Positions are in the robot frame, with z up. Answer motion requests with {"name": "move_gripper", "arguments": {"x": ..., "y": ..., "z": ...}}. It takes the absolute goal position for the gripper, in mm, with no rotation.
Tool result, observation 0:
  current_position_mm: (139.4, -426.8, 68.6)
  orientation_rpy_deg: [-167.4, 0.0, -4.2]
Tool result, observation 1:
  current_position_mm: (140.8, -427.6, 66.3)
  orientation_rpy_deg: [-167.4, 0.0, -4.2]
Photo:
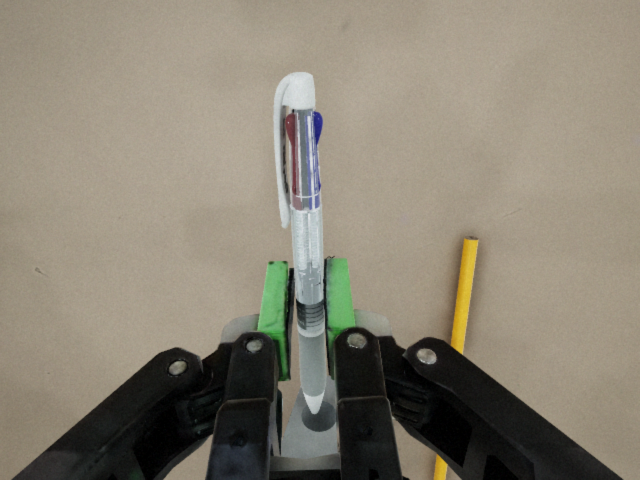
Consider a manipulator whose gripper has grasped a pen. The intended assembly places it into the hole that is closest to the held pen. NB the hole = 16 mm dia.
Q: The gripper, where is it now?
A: (140.8, -427.6, 66.3)

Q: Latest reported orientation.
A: [-167.4, 0.0, -4.2]
